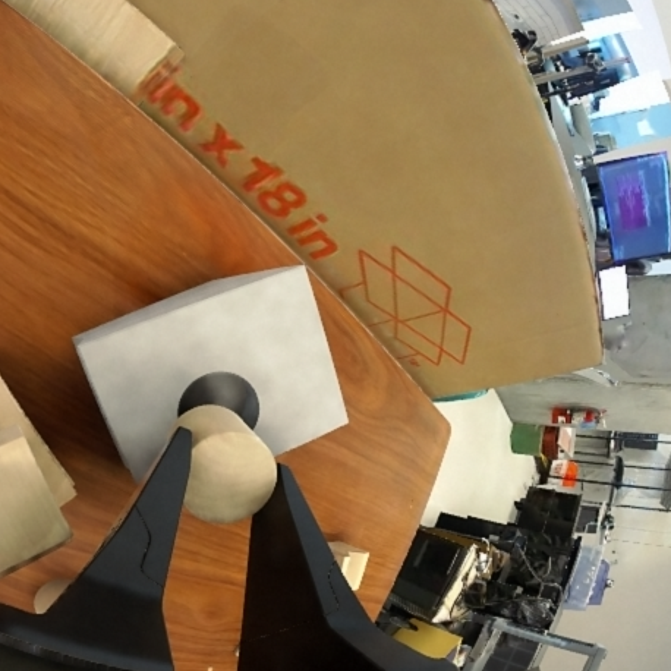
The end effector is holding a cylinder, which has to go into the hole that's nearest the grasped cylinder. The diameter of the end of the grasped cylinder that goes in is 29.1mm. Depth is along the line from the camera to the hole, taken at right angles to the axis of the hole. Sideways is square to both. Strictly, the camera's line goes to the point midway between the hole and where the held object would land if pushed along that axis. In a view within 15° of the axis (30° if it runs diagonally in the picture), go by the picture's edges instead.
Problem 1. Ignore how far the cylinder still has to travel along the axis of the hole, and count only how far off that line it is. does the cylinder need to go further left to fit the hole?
no

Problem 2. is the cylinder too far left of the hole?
yes

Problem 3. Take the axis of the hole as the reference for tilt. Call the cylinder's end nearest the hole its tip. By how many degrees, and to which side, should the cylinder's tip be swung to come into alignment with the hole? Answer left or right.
2 degrees, right

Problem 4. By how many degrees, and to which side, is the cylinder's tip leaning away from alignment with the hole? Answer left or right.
2 degrees, left

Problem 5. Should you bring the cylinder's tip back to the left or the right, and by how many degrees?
The right, 2°

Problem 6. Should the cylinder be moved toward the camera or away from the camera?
toward the camera

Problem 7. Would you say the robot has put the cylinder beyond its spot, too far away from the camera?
Yes

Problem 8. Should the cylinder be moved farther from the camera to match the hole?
No
